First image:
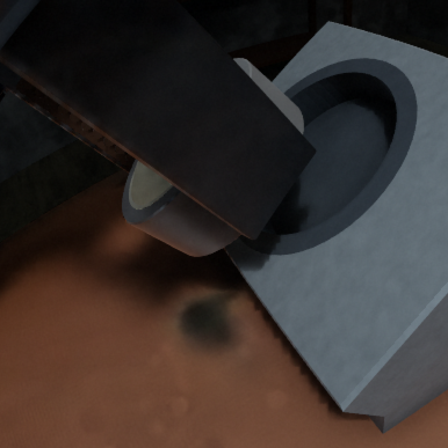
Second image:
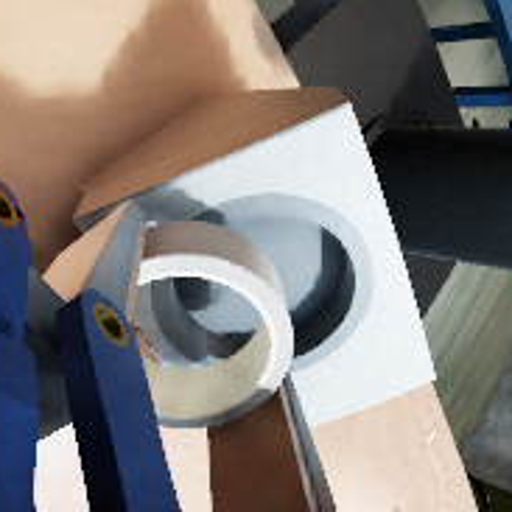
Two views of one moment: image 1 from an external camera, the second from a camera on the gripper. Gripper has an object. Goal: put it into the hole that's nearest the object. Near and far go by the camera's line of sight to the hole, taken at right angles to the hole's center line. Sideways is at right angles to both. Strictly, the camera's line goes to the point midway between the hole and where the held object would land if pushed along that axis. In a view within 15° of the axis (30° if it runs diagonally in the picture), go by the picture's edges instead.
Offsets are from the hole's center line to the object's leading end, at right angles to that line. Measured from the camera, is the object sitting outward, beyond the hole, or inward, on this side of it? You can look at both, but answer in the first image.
Outward
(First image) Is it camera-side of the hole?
No.
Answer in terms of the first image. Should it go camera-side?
Yes.
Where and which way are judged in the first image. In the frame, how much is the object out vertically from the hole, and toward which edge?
16.4 mm, toward the bottom edge
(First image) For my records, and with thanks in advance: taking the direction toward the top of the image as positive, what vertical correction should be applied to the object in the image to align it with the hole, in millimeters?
+16.4 mm
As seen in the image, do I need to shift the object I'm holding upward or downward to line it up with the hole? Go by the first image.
upward
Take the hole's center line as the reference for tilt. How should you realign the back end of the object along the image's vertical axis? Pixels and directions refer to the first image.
Tilt it down
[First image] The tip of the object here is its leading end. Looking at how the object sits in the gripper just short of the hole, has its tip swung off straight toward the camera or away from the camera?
Its tip has swung 5° toward the camera.
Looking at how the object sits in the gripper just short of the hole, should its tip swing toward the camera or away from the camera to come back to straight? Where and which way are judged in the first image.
Its tip should swing 5° away from the camera.
